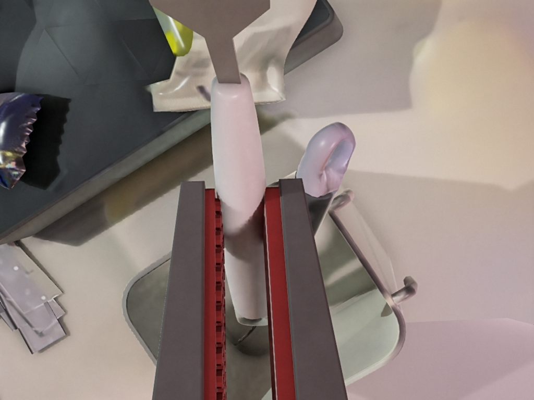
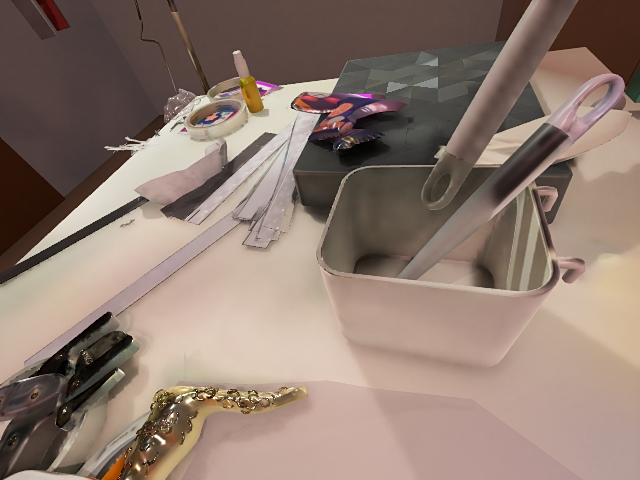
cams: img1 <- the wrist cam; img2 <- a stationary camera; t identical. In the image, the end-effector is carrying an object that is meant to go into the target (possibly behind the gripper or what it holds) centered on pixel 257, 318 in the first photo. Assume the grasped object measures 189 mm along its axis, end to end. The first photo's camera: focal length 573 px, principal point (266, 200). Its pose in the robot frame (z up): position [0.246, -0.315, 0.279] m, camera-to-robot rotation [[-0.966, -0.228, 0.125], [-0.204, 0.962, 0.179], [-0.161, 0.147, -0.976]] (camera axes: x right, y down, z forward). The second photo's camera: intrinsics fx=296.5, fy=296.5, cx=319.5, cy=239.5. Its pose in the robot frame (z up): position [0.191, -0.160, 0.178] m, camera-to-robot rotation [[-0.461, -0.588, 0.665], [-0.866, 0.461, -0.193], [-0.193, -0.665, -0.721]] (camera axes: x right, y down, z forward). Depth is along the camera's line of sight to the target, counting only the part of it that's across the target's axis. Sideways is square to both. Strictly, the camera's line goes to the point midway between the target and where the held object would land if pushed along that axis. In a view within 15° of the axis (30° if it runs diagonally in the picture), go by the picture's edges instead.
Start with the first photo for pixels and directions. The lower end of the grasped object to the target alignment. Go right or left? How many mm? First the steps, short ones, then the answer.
Leading end at (255, 318), target at (257, 318)
Gap along the axis ≈ 3.0 mm
Pushed straight in, it lands at (256, 315)
Its miss has a component of 2.0 px left
Scale that way ≈ 2.7 px/mm
Offset = 2.0 / 2.7 = 0.7 mm
Answer: Right, 0.7 mm
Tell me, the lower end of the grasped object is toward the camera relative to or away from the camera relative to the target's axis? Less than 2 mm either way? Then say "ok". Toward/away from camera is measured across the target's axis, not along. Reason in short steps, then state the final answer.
The first photo: leading end at (255, 318), target at (257, 318)
The second photo: leading end at (428, 208), target at (426, 214)
Let g be the gap along the axis, d the offset away from the first photo's camera, and s the offset to the right in the first photo
s ≈ -0.7 mm
In the first photo it looks 0.3 mm out along the axis: 0.38 g + 0.92 d = 0.3
In the second photo it looks 2.9 mm out along the axis: 0.72 g - 0.35 d - 0.59 s = 2.9
Solving: g = 3.0 mm, d = -0.9 mm
Answer: ok
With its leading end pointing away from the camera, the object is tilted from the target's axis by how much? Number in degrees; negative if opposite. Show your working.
Leading end at (255, 318)
50 mm back along its center line: (250, 273)
If it were straight, that would be at (223, 380)
The difference has a component of 93.1 px toward the camera
At about 3.29 px/mm, that's 93.1 / 3.29 = 28.3 mm
Its tail end leans asin(28.3 / 50) = 34° that way, so its leading end points away from the camera
Answer: 34
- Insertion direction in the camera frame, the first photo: [0.16, -0.15, 0.98]
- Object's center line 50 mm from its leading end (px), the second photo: (498, 92)
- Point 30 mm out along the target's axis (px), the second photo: (431, 157)
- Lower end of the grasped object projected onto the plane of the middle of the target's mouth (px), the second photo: (427, 213)
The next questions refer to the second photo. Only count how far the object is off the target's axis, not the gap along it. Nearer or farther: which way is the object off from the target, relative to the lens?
Farther
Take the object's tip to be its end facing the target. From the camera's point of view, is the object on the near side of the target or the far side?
The far side.
